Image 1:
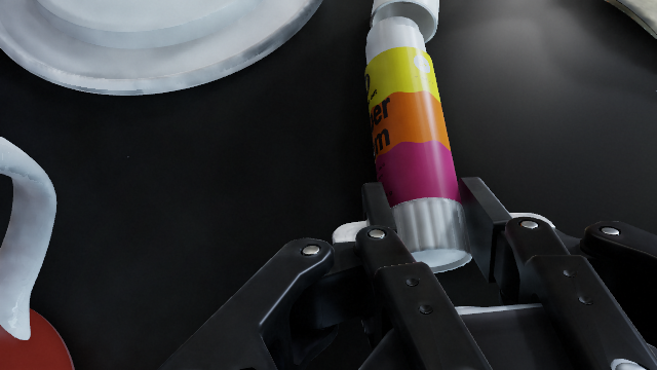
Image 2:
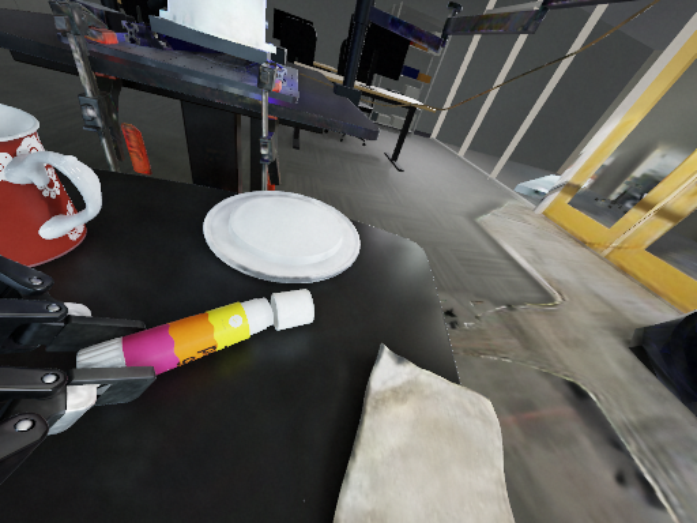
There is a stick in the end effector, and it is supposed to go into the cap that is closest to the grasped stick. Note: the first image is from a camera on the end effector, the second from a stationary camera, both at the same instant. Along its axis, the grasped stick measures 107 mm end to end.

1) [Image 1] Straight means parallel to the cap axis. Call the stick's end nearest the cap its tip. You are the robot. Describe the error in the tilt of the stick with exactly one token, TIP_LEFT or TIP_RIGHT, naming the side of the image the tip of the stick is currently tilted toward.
TIP_LEFT
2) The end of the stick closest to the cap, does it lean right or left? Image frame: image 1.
It leans left.
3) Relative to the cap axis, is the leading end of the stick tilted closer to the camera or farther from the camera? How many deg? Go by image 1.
Farther, 2°
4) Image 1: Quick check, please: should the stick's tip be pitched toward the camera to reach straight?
Yes
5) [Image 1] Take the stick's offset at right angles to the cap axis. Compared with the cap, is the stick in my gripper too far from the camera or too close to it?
It's too far from the camera.
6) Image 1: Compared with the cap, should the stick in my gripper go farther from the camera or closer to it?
It should go closer to the camera.
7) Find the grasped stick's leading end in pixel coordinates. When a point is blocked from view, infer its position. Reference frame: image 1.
[392, 36]
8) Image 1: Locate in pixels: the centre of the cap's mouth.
[403, 25]
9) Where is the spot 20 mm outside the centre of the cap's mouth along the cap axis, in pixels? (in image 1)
[398, 60]
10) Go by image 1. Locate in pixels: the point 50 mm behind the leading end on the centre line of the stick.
[407, 127]
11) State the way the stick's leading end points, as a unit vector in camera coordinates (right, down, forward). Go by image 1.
[-0.06, -0.89, 0.46]
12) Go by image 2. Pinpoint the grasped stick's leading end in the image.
[267, 311]
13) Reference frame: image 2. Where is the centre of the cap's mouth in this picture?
[274, 311]
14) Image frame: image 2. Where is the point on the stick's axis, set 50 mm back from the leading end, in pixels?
[200, 334]
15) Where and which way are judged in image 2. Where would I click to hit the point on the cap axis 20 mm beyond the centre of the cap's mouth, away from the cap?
[248, 316]
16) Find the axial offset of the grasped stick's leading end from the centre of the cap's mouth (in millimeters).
4.4 mm
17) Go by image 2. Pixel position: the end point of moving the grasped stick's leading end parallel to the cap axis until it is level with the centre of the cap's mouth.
[273, 310]
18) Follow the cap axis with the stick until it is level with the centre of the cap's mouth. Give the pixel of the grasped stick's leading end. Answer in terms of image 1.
[393, 29]
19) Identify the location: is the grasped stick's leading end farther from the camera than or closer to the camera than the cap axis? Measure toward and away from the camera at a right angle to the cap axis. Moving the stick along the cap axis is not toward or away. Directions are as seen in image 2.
Farther
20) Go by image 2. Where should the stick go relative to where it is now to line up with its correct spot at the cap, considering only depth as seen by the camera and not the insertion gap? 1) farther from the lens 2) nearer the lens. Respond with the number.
2
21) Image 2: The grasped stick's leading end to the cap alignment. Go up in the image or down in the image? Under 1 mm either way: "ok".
Down
